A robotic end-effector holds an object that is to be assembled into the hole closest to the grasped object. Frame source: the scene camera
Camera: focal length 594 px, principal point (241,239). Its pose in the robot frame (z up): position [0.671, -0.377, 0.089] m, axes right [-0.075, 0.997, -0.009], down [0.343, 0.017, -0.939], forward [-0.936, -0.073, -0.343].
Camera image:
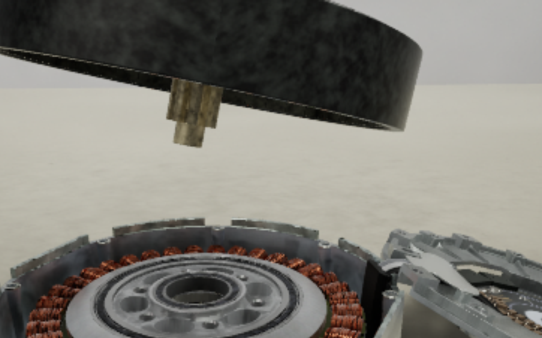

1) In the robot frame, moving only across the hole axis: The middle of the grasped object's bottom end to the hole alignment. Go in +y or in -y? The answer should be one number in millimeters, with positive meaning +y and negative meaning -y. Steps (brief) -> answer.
Move right ≈ 1.0 mm, along [-0.16, 0.99, 0.00]
Move away from the camera ≈ 3.3 mm, along [-0.99, -0.16, 0.00]
y: 1.0 × 0.99 + 3.3 × -0.16 = 0.5 mm
=> 0.5

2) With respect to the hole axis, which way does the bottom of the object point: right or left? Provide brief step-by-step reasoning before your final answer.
Bottom at (187,145)
20 mm back along its center line: (204,48)
If it were straight, that would be at (183,45)
The difference has a component of 20.9 px right
At about 4.96 px/mm, that's 20.9 / 4.96 = 4.2 mm
Its rear end leans asin(4.2 / 20) = 12° that way, so its bottom points left
=> Left

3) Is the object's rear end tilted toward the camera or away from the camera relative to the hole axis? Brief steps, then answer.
If it were straight, the object would be seen about 79° from end-on
It's seen about 87° from end-on
Its rear end leans 87 - 79 = 8° away from the camera, so its bottom points toward the camera
=> Away

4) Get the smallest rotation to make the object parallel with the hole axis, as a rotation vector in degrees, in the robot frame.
[11, 10, 0]

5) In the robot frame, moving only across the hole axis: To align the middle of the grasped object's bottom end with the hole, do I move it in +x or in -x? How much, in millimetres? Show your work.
Move right ≈ 1.0 mm, along [-0.16, 0.99, 0.00]
Move away from the camera ≈ 3.3 mm, along [-0.99, -0.16, 0.00]
x: 1.0 × -0.16 + 3.3 × -0.99 = -3.4 mm
=> -x, 3.4 mm

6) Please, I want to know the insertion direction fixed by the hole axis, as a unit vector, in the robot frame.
[0.00, 0.00, -1.00]

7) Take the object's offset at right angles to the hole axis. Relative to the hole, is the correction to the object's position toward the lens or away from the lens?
Away from the lens

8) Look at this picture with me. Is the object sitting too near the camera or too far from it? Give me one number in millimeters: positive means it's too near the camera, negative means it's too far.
+3.3 mm
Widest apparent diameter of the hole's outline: 64 px
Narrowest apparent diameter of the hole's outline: 27 px
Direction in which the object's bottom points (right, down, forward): [-0.19, 0.96, 0.19]
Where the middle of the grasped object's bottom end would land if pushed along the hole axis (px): (193,295)
